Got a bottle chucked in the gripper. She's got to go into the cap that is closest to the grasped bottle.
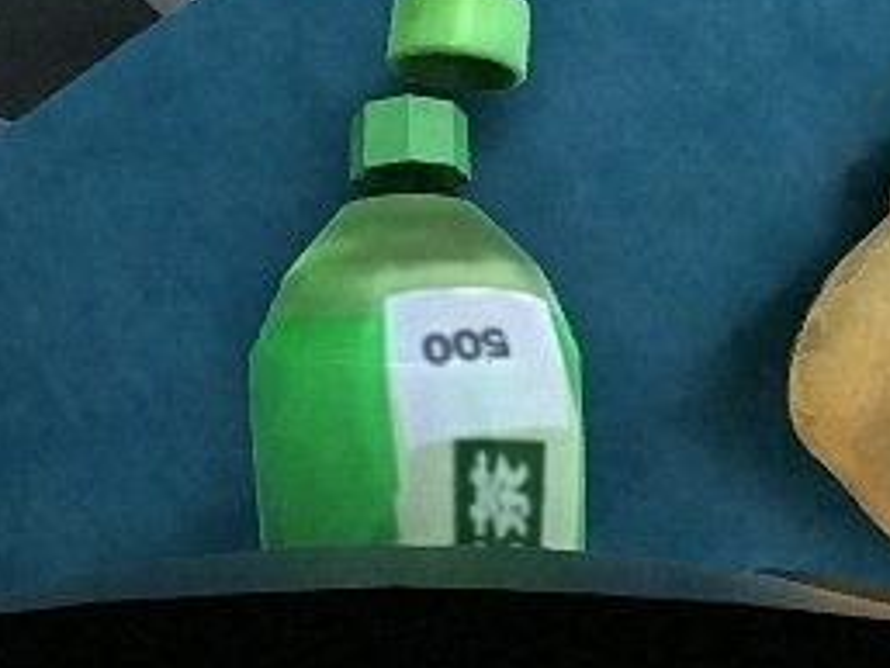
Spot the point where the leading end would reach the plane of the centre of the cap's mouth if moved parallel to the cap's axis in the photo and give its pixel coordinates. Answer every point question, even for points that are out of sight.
(414, 75)
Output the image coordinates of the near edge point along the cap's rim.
(460, 53)
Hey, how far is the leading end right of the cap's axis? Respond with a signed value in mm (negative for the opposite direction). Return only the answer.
-9.1
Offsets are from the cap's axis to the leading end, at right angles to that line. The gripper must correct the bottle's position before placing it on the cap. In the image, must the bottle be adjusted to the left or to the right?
To the right
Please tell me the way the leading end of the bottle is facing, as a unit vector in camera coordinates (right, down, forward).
[-0.02, -0.95, 0.30]
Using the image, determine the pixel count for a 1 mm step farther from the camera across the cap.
1.3
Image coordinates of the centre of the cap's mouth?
(455, 73)
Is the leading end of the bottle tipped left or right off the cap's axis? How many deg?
Left, 7°
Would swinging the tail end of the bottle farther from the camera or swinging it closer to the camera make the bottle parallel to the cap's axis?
Farther
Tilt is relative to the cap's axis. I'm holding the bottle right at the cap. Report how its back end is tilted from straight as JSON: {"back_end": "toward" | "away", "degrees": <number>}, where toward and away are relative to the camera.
{"back_end": "toward", "degrees": 10}
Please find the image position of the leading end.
(409, 118)
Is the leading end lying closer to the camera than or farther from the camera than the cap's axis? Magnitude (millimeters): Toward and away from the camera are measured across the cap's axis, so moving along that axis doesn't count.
Can't tell exactly from this view: somewhere between 0.0 mm and 12.0 mm farther. A closer look or another angle would help.
